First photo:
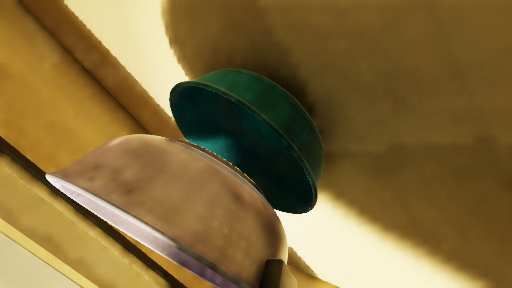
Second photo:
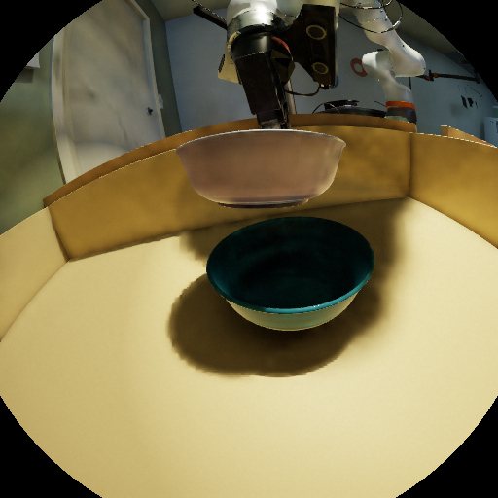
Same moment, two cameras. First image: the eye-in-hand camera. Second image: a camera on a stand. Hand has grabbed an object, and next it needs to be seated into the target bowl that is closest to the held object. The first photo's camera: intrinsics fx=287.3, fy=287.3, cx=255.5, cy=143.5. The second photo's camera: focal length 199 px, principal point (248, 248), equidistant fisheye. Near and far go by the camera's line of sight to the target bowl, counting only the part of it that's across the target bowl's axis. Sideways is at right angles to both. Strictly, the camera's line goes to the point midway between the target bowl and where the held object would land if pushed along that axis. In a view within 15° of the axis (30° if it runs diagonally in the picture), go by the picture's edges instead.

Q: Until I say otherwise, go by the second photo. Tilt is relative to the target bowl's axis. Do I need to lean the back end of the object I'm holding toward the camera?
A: Yes.
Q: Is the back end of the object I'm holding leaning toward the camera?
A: No.
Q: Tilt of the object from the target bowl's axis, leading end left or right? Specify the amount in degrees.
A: Left, 6°
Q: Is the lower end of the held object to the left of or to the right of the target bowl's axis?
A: Left
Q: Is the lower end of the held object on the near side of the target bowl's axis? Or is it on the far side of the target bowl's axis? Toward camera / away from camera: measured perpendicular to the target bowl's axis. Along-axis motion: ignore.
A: Far side
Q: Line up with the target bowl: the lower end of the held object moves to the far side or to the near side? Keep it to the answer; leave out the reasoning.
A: Near side
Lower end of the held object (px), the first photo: (212, 179)
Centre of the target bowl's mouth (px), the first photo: (236, 155)
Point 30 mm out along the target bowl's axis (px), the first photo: (207, 190)
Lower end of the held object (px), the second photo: (263, 199)
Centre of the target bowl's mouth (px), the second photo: (289, 248)
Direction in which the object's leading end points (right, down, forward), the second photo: [0.06, 0.92, 0.40]
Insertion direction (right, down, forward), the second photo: [0.17, 0.86, 0.48]
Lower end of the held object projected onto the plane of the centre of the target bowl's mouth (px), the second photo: (268, 236)
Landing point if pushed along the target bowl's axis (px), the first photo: (246, 140)
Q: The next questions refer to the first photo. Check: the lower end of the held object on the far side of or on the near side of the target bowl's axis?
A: Near side
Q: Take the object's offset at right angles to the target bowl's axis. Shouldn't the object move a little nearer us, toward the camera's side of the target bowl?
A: No
